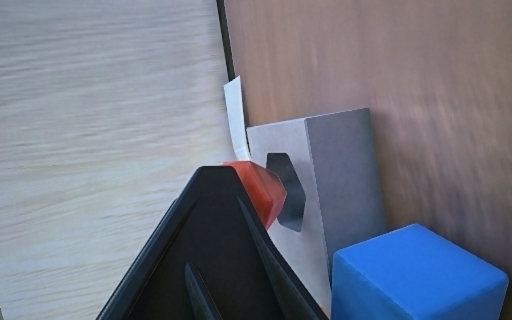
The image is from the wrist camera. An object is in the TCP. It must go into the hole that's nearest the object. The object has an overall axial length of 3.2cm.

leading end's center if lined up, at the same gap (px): (271, 194)
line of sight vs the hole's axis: 65°
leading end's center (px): (271, 192)
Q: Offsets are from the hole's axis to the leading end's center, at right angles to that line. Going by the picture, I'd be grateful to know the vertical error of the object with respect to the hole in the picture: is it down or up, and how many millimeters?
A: Up, 0.6 mm
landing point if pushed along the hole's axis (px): (282, 189)
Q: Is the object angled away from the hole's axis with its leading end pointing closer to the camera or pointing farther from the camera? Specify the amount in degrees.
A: farther, 21°
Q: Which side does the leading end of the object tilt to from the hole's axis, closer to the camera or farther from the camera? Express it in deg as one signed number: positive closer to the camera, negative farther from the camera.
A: -21
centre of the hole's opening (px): (283, 191)
